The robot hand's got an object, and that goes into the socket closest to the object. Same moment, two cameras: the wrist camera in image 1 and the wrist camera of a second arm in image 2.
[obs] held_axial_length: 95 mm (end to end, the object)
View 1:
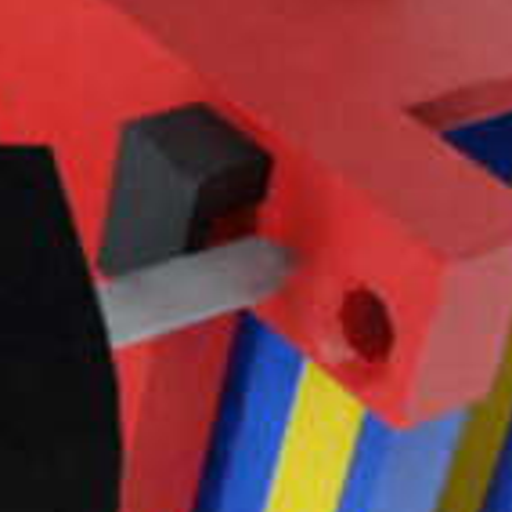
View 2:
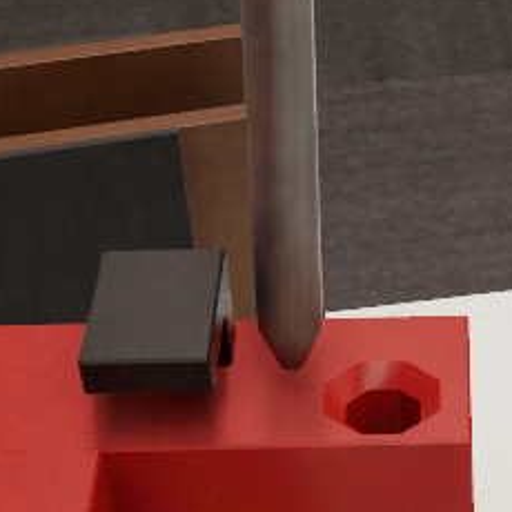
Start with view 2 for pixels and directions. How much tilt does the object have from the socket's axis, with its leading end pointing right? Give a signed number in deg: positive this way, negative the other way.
-3
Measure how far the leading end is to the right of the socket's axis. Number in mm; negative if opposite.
-8
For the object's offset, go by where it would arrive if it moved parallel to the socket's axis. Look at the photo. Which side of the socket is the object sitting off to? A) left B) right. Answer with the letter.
A
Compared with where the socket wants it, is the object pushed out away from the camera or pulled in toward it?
Pushed out
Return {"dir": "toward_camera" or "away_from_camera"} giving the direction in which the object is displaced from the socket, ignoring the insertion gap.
{"dir": "away_from_camera"}
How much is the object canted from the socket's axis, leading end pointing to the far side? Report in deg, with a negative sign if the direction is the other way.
-3
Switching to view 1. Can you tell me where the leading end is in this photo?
(290, 256)
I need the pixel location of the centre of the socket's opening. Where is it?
(352, 329)
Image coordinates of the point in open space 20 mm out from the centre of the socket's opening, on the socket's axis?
(198, 385)
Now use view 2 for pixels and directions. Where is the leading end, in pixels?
(292, 366)
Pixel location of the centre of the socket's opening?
(382, 397)
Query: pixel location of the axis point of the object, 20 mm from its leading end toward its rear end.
(284, 186)
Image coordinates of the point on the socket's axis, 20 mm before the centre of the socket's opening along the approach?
(370, 224)
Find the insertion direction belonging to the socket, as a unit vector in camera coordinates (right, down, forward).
[-0.01, 0.74, 0.67]
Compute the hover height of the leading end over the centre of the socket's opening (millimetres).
1
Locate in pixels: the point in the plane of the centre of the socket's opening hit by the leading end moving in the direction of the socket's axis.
(293, 377)
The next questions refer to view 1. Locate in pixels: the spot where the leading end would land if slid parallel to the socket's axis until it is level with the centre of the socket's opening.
(300, 253)
